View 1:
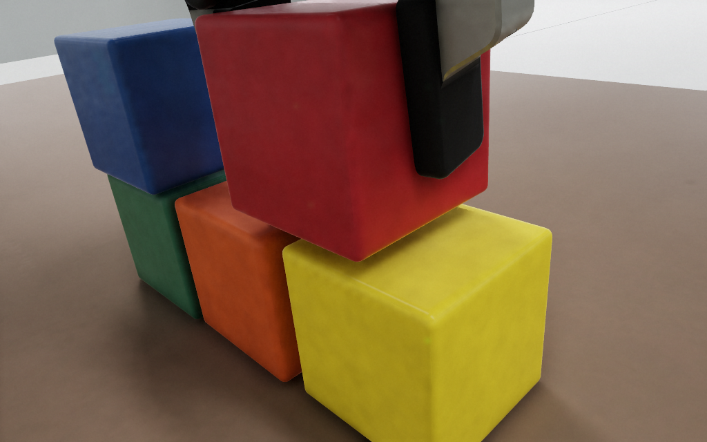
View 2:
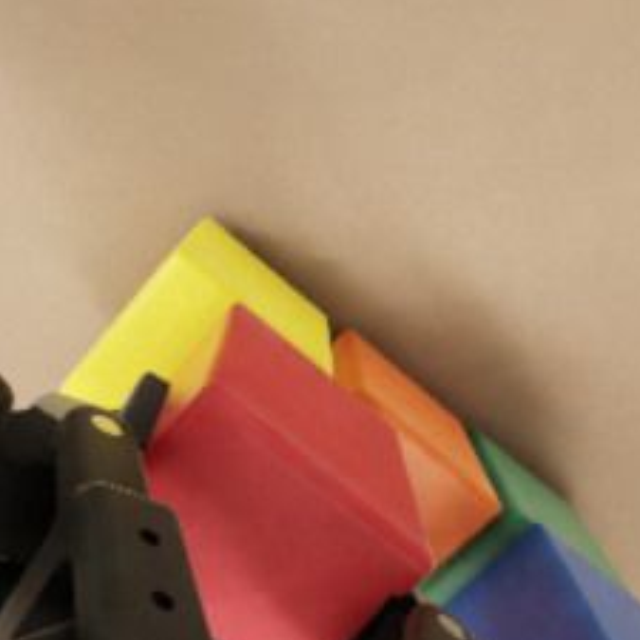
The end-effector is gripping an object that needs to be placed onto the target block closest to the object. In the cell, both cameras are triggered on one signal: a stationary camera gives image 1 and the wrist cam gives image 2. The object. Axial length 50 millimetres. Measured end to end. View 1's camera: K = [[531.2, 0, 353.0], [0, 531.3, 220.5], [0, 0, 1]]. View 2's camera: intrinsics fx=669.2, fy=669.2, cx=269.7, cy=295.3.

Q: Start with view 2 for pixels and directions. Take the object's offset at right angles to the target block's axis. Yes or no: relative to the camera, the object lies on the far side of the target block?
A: Yes
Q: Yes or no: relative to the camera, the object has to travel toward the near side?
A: Yes
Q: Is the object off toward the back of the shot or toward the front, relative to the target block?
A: Toward the back
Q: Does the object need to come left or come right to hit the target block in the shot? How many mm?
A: Left, 17 mm
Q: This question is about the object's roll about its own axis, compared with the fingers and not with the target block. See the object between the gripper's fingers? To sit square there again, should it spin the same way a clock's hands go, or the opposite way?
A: It should spin the opposite way to a clock's hands, by 8°.
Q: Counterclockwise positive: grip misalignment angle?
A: -8°
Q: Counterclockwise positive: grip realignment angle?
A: +8°
